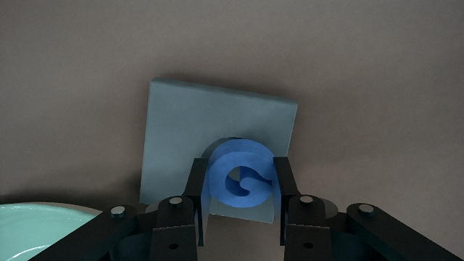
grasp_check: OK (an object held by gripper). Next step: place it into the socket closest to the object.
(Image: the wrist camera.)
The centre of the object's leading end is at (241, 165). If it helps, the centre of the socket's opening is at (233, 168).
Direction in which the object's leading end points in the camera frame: [0.02, -0.47, 0.88]
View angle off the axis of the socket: 23°
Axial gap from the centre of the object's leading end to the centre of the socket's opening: 6.9 mm
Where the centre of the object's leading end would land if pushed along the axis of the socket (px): (241, 160)
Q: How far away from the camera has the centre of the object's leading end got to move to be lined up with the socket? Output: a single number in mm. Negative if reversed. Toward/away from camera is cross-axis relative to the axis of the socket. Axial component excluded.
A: 4.6
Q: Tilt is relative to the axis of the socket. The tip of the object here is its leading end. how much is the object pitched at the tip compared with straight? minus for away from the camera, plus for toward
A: +12°
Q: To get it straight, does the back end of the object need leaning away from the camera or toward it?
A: Toward the camera
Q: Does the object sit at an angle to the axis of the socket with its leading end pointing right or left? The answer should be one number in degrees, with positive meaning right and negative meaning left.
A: -1
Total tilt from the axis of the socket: 12°
